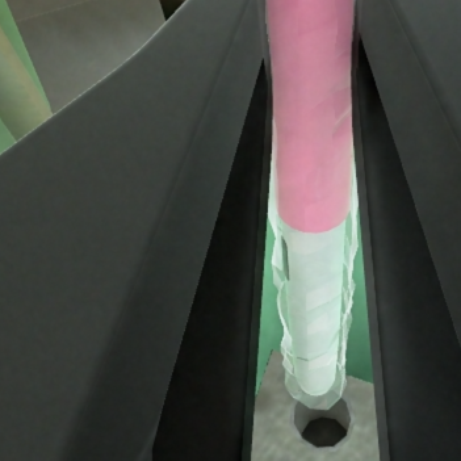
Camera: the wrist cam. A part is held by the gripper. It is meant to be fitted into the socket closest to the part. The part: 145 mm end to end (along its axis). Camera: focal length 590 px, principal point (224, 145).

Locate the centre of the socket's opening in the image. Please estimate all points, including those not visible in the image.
(321, 416)
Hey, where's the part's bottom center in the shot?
(315, 380)
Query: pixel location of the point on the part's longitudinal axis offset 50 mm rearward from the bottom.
(314, 288)
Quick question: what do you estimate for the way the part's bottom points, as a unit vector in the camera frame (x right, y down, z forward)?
[0.12, 0.68, 0.72]
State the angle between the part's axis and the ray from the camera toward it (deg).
21°
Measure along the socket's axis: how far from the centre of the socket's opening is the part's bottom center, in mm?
Hard to tell when looking along the axis: probably 21 to 42 mm. A side view would help.
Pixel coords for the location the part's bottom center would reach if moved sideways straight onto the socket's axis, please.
(317, 387)
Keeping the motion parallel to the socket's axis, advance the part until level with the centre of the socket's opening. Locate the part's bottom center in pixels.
(319, 410)
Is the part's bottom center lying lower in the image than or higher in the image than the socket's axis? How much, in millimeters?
higher, 1.8 mm
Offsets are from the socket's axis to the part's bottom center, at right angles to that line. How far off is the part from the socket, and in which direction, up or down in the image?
1.8 mm up
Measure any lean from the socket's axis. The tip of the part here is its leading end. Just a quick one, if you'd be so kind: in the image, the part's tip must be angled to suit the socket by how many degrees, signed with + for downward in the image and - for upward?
-5°
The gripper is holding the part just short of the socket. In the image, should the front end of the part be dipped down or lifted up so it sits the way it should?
up
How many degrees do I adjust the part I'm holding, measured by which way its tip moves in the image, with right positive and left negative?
3°
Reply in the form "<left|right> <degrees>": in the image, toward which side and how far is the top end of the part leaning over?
right 3
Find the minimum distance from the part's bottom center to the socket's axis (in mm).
1.8 mm
